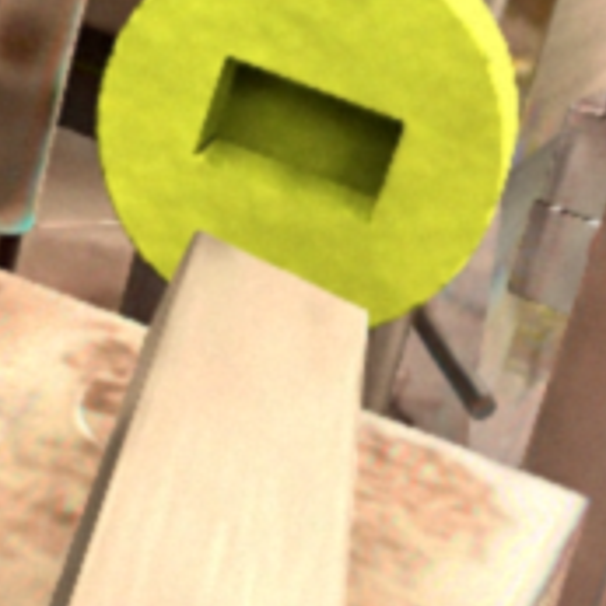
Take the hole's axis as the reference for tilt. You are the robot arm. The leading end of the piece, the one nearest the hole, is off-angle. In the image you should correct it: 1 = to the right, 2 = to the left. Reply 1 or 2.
1
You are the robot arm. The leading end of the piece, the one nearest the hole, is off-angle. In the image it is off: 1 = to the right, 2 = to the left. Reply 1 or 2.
2
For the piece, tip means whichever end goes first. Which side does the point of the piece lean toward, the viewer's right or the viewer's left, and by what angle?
The viewer's left, 6°
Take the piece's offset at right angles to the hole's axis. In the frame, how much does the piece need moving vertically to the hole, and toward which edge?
18 mm, toward the top edge
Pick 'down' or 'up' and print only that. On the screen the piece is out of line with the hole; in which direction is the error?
down
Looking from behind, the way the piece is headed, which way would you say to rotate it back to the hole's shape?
Counterclockwise.
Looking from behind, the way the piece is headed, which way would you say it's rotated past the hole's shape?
Clockwise.
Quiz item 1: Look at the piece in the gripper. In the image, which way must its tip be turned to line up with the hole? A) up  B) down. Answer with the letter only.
B
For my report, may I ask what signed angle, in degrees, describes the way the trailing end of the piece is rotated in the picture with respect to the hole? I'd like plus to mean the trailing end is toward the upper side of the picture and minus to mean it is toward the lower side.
-4°
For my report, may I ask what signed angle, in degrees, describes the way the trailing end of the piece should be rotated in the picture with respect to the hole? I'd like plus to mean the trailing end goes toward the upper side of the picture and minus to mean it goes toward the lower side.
+4°
